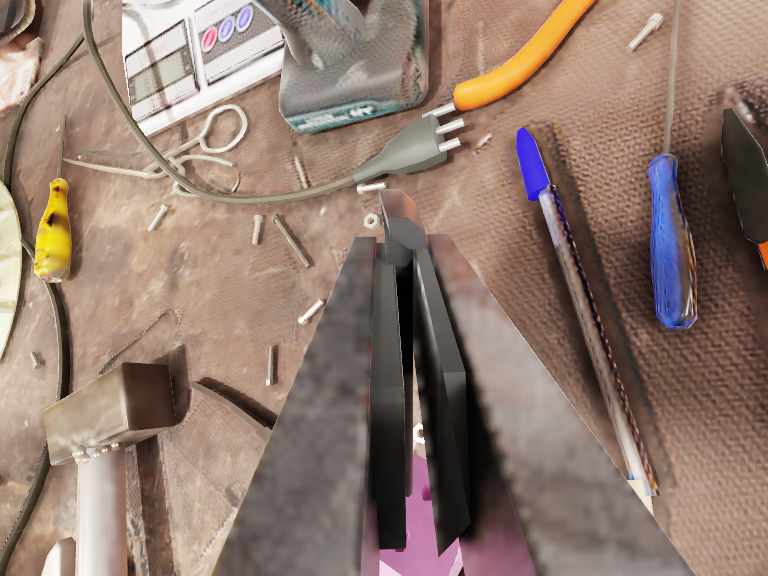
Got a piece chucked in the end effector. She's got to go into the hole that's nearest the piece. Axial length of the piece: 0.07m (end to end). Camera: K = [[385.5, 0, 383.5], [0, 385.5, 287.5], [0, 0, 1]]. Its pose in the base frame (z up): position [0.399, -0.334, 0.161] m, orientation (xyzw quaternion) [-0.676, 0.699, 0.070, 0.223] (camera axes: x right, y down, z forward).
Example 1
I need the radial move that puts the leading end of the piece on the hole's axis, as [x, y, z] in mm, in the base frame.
[-0.4, -0.5, 0.2]

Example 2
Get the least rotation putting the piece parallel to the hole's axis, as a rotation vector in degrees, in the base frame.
[6, 2, -7]

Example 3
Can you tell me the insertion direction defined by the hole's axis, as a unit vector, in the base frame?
[-0.74, 0.36, -0.57]

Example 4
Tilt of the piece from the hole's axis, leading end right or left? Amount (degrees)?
Right, 10°

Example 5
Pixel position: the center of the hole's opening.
[401, 540]

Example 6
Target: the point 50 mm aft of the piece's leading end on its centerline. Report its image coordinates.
[399, 302]

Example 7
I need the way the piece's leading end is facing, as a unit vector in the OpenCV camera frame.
[0.06, 0.88, 0.47]

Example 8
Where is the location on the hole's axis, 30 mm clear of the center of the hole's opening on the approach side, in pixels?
[420, 460]

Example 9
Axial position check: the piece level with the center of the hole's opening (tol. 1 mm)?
No

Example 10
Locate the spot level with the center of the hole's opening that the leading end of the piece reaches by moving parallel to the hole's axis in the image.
[400, 537]
